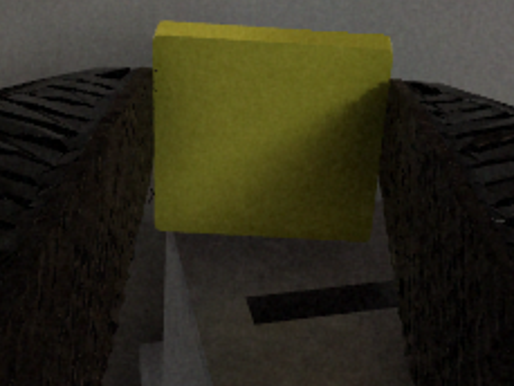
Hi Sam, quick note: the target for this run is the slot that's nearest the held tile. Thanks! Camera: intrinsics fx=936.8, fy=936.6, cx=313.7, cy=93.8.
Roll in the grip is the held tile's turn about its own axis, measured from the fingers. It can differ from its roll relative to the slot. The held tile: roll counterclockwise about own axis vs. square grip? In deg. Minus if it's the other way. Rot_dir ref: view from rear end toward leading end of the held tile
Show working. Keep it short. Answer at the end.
Across its leading end, its midline runs from (156,221) to (369,233)
Square in the fingers, that would run from (156,223) to (369,231)
So it's rolled about 1° clockwise
Final answer: -1
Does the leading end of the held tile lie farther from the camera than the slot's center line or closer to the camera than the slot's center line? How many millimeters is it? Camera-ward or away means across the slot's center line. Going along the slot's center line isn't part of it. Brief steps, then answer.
Leading end at (263,227), slot at (357,297)
Gap along the axis ≈ 7.4 mm
Pushed straight in, it lands at (259,276)
Its miss has a component of 9.5 px farther from the camera
Scale that way ≈ 5.26 px/mm
Offset = 9.5 / 5.26 = 1.8 mm
Final answer: 1.8 mm farther
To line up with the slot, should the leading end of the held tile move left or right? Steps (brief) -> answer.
Leading end at (263,227), slot at (357,297)
Gap along the axis ≈ 7.4 mm
Pushed straight in, it lands at (259,276)
Its miss has a component of 99.7 px left
Scale that way ≈ 8.22 px/mm
Offset = 99.7 / 8.22 = 12.1 mm
Final answer: right
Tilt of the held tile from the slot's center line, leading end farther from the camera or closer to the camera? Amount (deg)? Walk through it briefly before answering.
If it were straight, the held tile would be seen about 54° from end-on
It's seen about 53° from end-on
Its rear end leans 54 - 53 = 1° closer to the camera, so its leading end points farther from the camera
Final answer: 1° farther
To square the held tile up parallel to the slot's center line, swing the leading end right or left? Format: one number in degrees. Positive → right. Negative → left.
-1
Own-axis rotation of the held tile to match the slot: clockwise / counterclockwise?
counterclockwise
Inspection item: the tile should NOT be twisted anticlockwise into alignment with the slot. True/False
False
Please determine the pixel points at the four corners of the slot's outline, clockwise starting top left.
(245,297), (450,273), (466,298), (254,324)
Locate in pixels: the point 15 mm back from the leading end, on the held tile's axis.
(269,118)
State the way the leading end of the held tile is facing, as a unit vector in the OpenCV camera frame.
[-0.07, 0.88, 0.48]
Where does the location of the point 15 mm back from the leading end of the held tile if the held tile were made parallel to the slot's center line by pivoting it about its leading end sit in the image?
(272,117)
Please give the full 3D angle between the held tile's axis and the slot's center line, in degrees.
2
